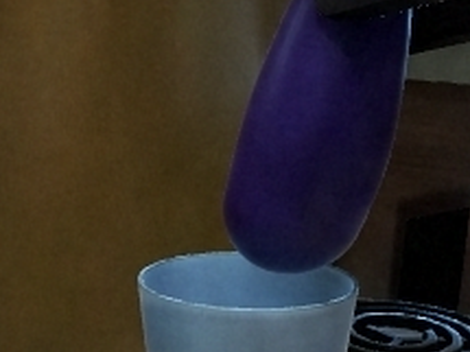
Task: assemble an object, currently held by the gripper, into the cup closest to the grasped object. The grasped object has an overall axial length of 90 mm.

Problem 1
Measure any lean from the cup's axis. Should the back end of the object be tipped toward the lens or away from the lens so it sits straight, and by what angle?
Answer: Away from the lens, 4°
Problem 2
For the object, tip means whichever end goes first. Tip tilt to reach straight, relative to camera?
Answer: 4° toward the camera.
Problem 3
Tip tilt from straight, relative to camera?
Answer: 4° away from the camera.
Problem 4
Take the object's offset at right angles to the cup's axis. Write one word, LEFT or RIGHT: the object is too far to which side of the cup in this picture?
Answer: RIGHT
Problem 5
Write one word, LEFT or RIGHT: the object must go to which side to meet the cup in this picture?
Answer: LEFT
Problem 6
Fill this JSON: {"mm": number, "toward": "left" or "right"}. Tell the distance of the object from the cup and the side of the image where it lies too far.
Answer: {"mm": 5.5, "toward": "right"}
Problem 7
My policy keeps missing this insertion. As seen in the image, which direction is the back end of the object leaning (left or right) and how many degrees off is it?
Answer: Right, 11 degrees
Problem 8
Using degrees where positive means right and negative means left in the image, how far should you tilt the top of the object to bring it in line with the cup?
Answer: -11°
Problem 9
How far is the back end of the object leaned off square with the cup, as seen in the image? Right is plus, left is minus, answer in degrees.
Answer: 11°
